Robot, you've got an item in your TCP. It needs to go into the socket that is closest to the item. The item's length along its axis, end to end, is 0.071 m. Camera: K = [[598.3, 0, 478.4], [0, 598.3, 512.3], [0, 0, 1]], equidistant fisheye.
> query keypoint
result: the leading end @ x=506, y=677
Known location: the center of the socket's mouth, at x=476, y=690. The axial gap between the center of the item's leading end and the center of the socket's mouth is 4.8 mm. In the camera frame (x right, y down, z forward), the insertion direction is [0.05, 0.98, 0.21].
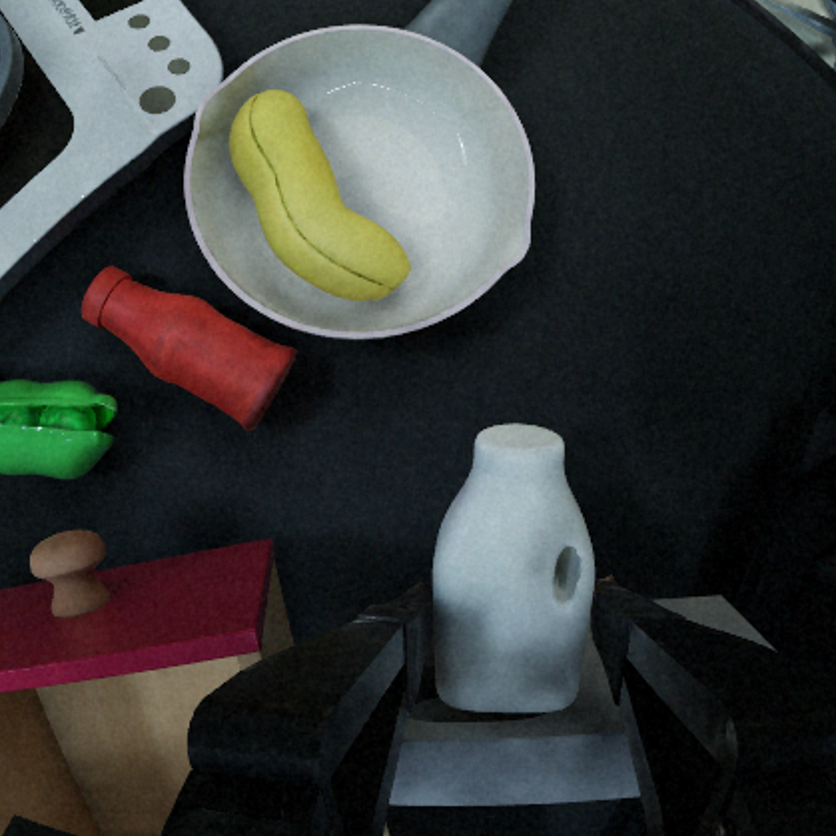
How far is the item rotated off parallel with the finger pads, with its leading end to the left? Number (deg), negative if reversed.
2

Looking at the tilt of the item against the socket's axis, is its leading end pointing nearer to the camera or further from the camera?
Further

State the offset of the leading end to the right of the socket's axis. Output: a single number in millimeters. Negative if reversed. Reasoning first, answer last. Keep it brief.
Leading end at x=506, y=677, socket at x=476, y=690
Gap along the axis ≈ 4.8 mm
Pushed straight in, it lands at x=507, y=691
Its miss has a component of 30.7 px to the right
Scale that way ≈ 3.49 px/mm
Offset = 30.7 / 3.49 = 8.8 mm
Answer: 8.8
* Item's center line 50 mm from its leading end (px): x=515, y=521
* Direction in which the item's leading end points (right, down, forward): [-0.02, 0.89, 0.46]
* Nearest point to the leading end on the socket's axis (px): x=475, y=676
